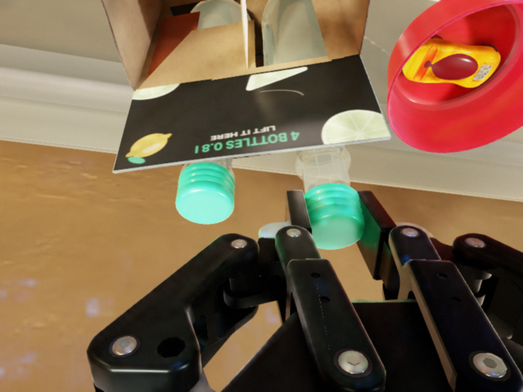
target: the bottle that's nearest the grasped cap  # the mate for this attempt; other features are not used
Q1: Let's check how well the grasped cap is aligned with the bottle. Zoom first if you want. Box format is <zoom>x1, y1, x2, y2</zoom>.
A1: <zoom>270, 150, 370, 250</zoom>
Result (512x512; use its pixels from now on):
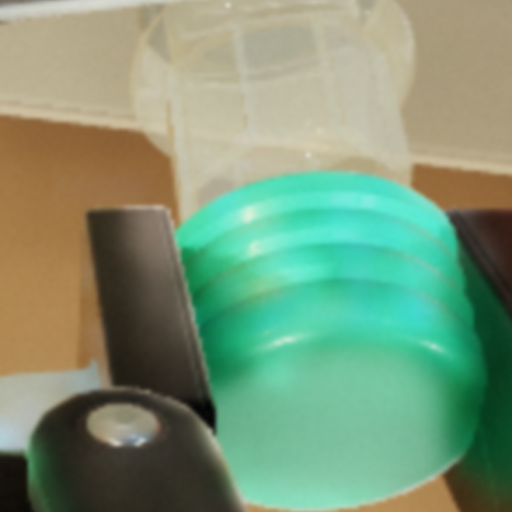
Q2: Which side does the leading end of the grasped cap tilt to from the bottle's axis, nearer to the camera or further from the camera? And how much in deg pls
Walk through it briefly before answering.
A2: Leading end at [304, 267]
10 mm back along its center line: [319, 362]
If it were straight, that would be at [321, 362]
The difference has a component of 0.8 px nearer to the camera
At about 7.17 px/mm, that's 0.8 / 7.17 = 0.1 mm
Its rear end leans asin(0.1 / 10) = 1° that way, so its leading end points further from the camera
Answer: 1° further
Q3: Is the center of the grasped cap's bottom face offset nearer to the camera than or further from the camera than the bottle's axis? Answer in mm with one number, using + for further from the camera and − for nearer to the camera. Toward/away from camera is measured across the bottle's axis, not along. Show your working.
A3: Leading end at [304, 267], bottle at [295, 207]
Gap along the axis ≈ 3.8 mm
Pushed straight on, it lands at [297, 233]
Its miss has a component of 25.6 px further from the camera
Scale that way ≈ 7.48 px/mm
Offset = 25.6 / 7.48 = 3.4 mm
Answer: +3.4
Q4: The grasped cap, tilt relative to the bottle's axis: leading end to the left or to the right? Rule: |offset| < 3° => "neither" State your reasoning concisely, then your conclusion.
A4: Leading end at [304, 267]
10 mm back along its center line: [319, 362]
If it were straight, that would be at [321, 362]
The difference has a component of 1.8 px to the left
At about 12.47 px/mm, that's 1.8 / 12.47 = 0.1 mm
Its rear end leans asin(0.1 / 10) = 1° that way, so its leading end points to the right
Answer: neither
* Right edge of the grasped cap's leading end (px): [459, 242]
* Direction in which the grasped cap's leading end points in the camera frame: [-0.01, -0.76, 0.65]
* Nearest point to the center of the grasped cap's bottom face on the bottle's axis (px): [301, 242]
